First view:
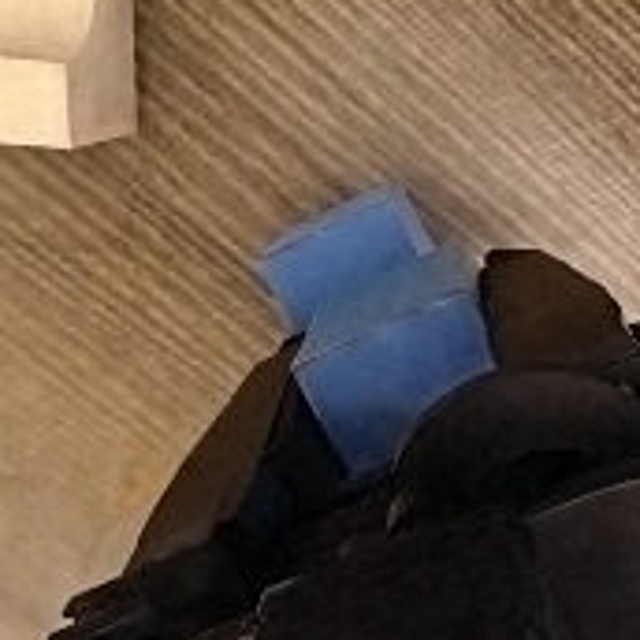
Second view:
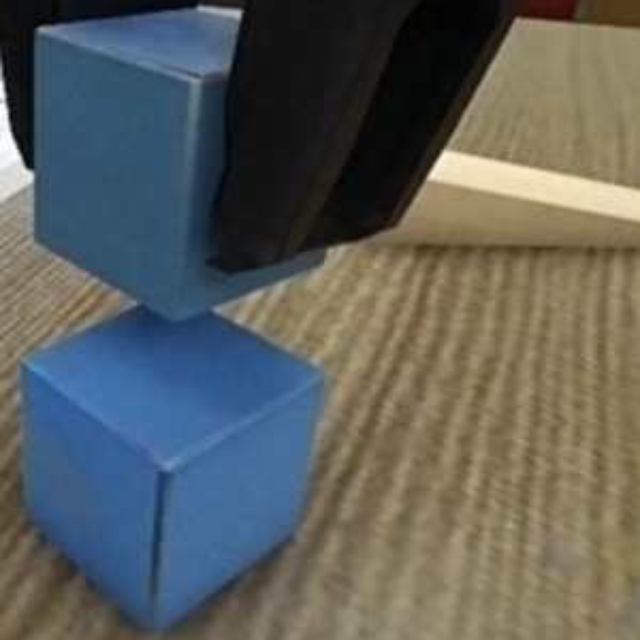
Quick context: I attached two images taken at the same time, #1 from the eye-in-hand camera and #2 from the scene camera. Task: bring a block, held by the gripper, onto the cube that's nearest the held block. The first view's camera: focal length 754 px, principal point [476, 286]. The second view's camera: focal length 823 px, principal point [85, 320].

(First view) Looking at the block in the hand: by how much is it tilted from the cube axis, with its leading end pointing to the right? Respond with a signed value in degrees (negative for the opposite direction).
-1

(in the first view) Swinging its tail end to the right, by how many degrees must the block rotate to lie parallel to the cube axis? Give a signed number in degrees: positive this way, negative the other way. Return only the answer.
-1

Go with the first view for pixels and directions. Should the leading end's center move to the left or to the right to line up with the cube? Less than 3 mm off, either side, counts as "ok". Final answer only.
Left

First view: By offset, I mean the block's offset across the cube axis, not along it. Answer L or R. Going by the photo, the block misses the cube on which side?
R

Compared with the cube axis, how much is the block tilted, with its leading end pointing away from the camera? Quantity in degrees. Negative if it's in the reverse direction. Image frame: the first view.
-1

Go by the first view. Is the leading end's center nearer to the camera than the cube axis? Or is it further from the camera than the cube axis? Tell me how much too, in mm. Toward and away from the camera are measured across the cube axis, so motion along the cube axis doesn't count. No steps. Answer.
Further, 2 mm

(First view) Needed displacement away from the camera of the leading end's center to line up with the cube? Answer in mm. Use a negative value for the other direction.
-2
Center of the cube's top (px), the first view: [358, 297]
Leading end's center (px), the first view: [424, 337]
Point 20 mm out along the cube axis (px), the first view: [345, 332]
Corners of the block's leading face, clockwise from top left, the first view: [315, 303], [463, 234], [529, 370], [388, 432]
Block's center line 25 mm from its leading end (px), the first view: [420, 397]
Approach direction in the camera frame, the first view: [-0.03, -0.28, 0.96]
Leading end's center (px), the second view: [177, 253]
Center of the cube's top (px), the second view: [169, 363]
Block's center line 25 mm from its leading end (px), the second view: [195, 73]
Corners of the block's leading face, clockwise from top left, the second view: [30, 242], [175, 198], [327, 265], [178, 328]
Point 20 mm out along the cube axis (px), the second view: [180, 224]
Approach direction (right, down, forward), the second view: [-0.01, 0.86, 0.52]
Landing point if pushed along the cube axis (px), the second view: [172, 310]
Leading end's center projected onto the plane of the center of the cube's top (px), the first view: [426, 321]

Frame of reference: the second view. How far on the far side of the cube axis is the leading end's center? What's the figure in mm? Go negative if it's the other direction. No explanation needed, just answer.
14

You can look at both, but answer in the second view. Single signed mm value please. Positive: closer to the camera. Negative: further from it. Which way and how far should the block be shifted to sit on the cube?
14
